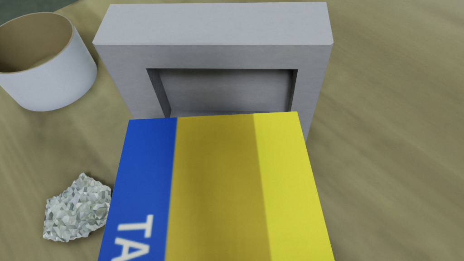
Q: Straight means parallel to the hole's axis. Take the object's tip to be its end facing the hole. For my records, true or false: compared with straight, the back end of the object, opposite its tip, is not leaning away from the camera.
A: True
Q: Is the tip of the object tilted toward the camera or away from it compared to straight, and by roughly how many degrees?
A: Away from the camera, 6°
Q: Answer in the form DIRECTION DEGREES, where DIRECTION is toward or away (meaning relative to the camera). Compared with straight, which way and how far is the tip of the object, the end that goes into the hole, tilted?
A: away 6
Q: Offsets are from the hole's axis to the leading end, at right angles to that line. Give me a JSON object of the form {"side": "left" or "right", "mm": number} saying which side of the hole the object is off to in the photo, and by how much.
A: {"side": "left", "mm": 1.6}
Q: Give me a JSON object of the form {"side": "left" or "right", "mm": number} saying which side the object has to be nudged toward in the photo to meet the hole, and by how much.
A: {"side": "right", "mm": 1.6}
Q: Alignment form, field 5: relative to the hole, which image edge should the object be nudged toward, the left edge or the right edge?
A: Right edge
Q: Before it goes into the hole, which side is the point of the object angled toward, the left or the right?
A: It's angled toward the left.
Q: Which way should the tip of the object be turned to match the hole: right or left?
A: Right
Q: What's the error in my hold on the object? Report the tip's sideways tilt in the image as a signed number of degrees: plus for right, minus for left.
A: -6°
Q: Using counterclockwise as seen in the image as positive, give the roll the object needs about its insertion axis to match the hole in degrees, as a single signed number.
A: 2
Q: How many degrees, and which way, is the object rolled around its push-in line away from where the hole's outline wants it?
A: 2° clockwise.
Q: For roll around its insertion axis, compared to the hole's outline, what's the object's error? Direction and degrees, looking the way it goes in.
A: Clockwise 2°
